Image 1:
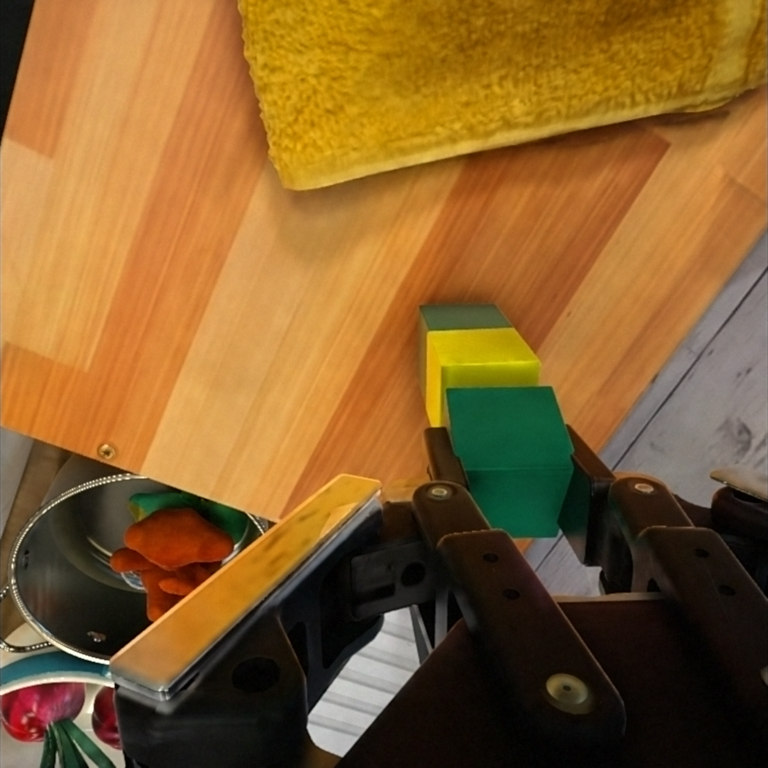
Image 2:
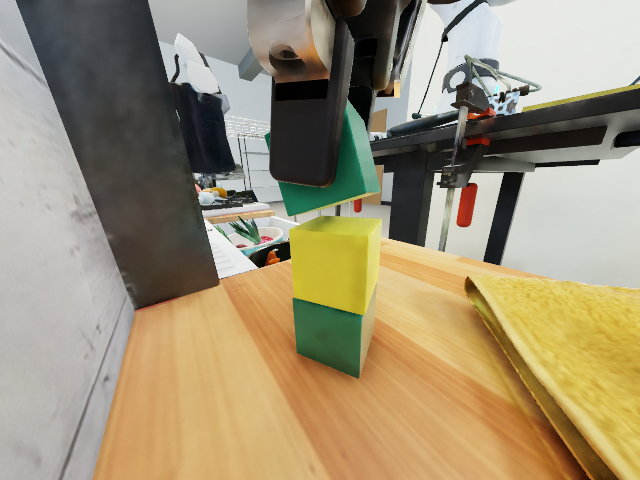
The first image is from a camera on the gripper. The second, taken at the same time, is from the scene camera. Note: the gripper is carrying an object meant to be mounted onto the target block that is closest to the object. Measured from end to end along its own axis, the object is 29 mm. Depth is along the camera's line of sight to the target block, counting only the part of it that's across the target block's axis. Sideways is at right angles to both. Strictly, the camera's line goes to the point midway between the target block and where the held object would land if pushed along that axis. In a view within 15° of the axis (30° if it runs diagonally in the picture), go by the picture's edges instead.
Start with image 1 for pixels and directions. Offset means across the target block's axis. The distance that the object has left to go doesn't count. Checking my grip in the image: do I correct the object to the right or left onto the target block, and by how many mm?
Right, 0.8 mm
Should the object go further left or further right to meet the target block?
right
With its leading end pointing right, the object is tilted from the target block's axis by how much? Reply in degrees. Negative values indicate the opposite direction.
10
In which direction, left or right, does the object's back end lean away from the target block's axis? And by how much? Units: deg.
10° left
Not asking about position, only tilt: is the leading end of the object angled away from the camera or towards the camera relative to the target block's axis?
Towards
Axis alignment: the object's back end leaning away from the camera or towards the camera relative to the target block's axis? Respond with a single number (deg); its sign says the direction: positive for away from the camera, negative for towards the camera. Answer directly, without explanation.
14
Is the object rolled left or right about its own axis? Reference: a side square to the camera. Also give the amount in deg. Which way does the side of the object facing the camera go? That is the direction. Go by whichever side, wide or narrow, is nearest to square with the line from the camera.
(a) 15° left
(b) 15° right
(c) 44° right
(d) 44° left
b
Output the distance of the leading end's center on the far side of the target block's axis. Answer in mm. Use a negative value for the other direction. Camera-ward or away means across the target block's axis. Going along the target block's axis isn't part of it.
0.3
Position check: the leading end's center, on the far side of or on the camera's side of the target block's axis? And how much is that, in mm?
0.3 mm to the far side
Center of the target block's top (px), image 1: (488, 409)
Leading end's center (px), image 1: (492, 423)
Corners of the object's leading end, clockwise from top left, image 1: (445, 386), (552, 384), (535, 456), (439, 457)
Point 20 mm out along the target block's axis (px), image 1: (506, 443)
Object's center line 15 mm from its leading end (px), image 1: (501, 463)
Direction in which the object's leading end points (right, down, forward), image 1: [-0.02, -0.67, 0.74]
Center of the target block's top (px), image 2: (339, 223)
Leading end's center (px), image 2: (338, 203)
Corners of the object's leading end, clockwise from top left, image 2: (287, 217), (366, 193), (381, 192), (321, 210)
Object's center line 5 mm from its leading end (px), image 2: (334, 191)
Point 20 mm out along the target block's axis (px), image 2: (339, 169)
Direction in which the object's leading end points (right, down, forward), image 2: [0.27, 0.96, 0.12]
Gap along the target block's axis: 7.5 mm
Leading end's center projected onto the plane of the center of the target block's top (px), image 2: (338, 222)
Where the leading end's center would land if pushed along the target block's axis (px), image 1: (486, 411)
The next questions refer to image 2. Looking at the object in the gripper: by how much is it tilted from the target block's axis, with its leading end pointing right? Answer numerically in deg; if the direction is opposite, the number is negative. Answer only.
15
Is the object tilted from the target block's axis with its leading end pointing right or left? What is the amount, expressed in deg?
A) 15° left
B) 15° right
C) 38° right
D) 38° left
B
